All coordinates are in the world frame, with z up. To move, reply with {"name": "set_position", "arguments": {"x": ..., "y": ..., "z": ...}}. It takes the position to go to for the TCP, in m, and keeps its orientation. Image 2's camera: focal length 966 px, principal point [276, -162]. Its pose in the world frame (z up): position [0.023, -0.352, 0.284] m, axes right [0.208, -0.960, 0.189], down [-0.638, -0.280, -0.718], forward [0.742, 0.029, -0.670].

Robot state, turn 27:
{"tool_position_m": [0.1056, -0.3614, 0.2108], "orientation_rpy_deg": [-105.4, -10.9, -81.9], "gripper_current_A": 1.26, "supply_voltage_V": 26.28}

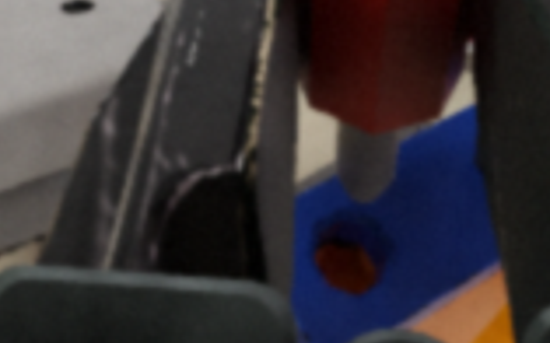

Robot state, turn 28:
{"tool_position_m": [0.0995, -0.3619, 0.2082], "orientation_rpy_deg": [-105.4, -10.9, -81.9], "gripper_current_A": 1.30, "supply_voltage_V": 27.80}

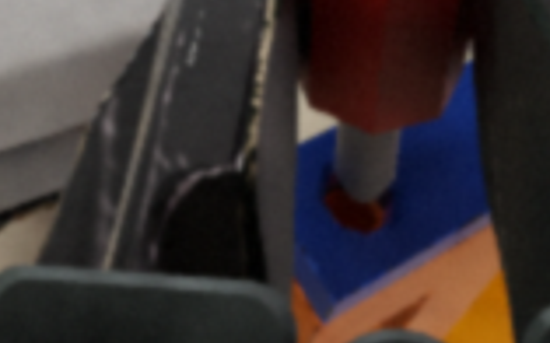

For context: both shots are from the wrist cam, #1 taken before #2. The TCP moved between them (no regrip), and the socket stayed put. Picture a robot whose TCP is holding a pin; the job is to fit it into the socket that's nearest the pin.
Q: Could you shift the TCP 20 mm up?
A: {"name": "set_position", "arguments": {"x": 0.0995, "y": -0.3619, "z": 0.2282}}
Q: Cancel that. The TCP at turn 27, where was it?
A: [0.1056, -0.3614, 0.2108]
